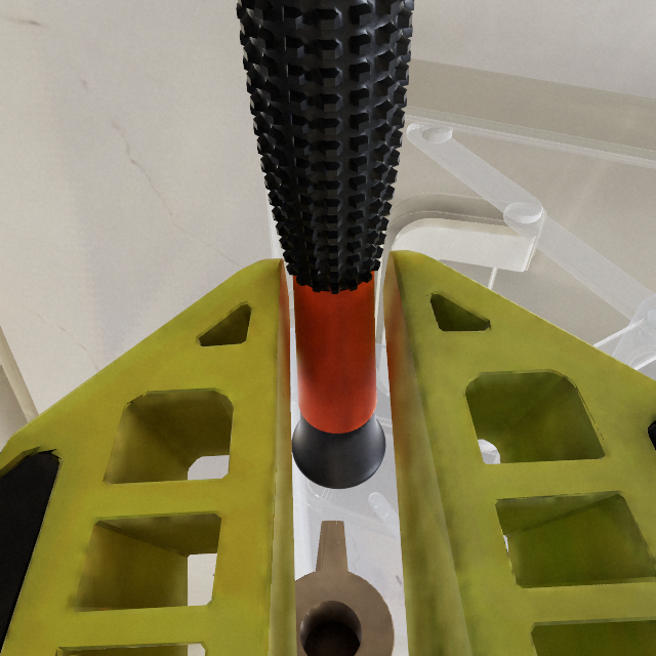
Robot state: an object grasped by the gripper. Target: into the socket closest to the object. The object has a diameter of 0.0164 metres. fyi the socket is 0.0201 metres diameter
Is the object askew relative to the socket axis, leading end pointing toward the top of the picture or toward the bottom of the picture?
Up
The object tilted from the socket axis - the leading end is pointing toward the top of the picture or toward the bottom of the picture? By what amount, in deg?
Up, 3.1°
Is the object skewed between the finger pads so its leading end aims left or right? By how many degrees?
Right, 0.2°
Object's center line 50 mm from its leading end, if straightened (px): (333, 232)
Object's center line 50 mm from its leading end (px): (332, 248)
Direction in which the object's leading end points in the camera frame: [0.03, 0.60, 0.80]
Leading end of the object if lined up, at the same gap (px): (315, 438)
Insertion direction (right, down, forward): [0.03, 0.64, 0.77]
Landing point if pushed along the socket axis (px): (343, 638)
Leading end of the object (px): (338, 447)
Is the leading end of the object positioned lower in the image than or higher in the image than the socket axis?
Lower
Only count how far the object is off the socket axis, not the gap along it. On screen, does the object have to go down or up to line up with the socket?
Up
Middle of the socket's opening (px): (330, 632)
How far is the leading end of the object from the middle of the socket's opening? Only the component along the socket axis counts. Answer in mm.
Unclear when looking along the axis: roughly 117 to 141 mm. A side view would settle it.
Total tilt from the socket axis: 3.1°
